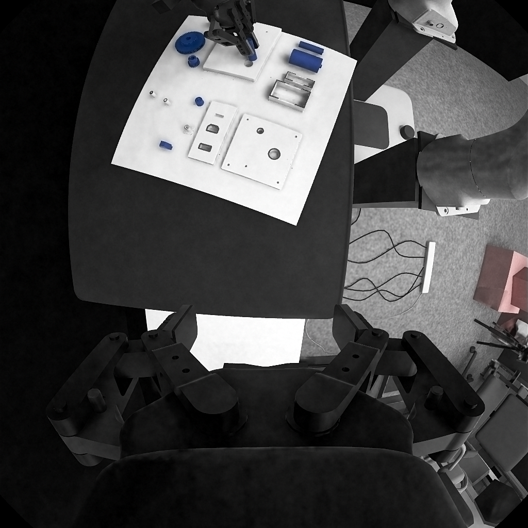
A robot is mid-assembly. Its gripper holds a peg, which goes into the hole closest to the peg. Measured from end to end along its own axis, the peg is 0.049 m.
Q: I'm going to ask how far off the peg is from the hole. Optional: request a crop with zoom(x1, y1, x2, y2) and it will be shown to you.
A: zoom(200, 20, 300, 120)
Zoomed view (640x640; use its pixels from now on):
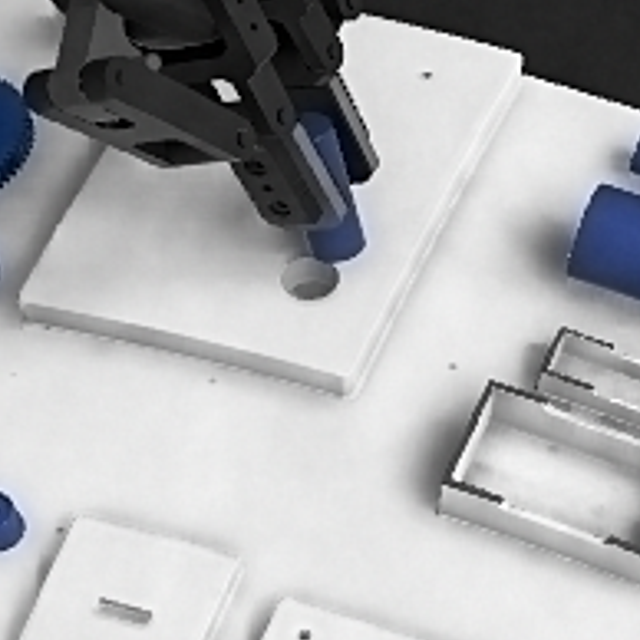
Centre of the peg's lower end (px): (338, 247)
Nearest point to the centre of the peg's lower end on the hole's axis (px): (308, 264)

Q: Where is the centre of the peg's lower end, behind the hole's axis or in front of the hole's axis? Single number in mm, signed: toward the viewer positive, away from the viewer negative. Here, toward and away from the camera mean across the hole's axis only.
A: -6

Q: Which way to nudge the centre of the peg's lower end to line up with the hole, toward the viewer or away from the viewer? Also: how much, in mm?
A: 6 mm toward
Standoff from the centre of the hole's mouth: 8 mm
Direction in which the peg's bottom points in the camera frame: [0.16, 0.00, 0.99]
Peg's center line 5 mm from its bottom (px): (334, 235)

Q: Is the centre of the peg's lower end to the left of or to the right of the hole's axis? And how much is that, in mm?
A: 9 mm right

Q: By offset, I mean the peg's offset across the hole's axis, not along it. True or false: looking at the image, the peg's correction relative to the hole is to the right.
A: False
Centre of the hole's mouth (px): (309, 278)
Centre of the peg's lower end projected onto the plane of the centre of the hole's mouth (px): (338, 261)
